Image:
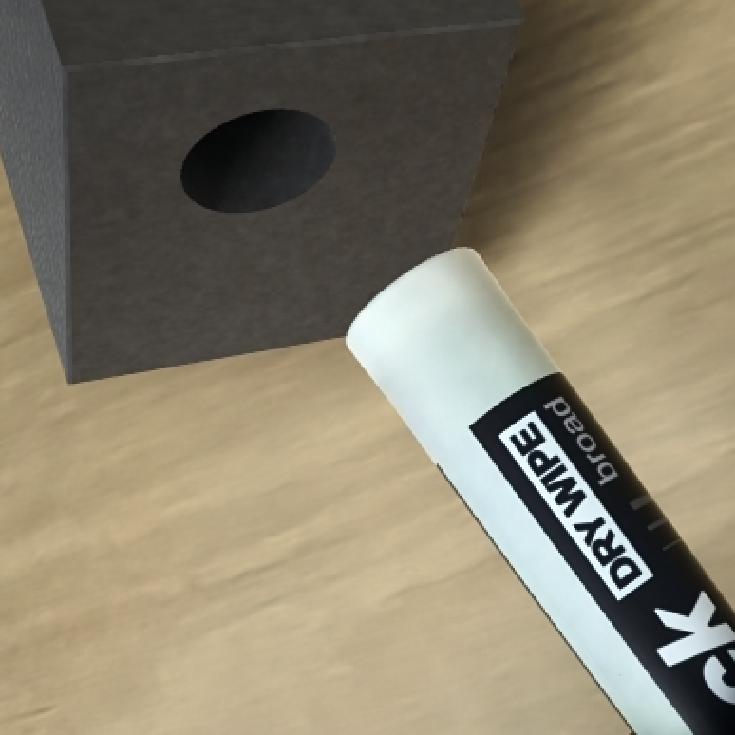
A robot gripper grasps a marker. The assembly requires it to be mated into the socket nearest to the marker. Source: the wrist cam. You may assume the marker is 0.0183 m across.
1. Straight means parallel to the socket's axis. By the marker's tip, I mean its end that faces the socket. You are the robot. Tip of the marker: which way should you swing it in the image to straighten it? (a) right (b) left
a
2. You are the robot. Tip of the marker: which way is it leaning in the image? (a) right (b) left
b
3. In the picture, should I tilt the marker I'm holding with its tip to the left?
No
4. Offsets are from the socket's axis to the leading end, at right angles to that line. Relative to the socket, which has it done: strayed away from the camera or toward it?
toward
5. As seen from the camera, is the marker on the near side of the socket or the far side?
near
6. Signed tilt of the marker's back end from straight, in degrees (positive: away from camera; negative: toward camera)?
+13.3°
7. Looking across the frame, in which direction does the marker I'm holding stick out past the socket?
To the right.
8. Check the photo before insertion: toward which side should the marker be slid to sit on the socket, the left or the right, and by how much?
The left, 11.1 mm
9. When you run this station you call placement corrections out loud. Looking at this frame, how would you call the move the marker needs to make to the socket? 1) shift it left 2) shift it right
1
